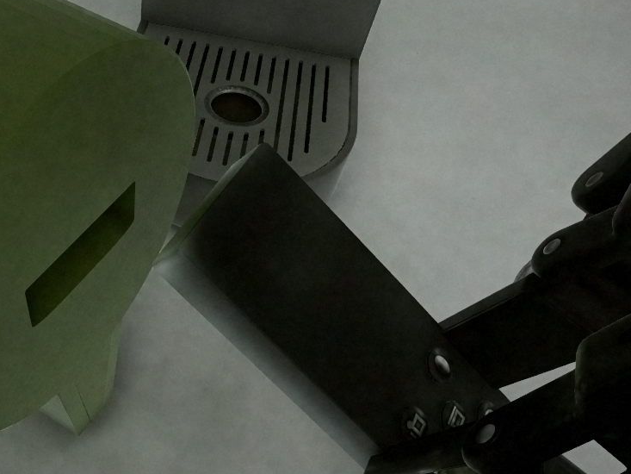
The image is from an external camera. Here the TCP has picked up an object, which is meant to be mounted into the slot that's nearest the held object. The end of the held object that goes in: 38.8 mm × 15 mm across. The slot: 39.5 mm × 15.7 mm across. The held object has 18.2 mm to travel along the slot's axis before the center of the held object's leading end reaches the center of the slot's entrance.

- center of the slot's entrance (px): (85, 254)
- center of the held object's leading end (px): (206, 201)
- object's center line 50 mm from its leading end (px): (348, 346)
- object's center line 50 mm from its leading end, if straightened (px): (411, 306)
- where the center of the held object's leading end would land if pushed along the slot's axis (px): (140, 167)
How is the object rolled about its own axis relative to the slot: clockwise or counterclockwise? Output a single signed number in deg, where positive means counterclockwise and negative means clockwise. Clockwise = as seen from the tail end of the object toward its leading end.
3
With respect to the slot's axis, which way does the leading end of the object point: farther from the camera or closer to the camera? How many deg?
closer, 26 degrees
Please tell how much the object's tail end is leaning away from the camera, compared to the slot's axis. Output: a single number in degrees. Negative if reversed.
26
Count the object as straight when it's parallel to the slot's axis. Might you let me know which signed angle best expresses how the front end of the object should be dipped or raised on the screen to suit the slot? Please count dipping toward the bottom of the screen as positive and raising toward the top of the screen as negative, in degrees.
+16°
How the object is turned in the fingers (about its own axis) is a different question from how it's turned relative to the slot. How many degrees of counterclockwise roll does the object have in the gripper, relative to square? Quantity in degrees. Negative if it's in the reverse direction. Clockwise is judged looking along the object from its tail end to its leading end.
1
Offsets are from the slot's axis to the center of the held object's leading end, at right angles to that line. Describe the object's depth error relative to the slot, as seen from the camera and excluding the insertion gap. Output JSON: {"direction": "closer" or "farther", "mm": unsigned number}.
{"direction": "farther", "mm": 5}
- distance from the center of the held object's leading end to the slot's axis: 24 mm
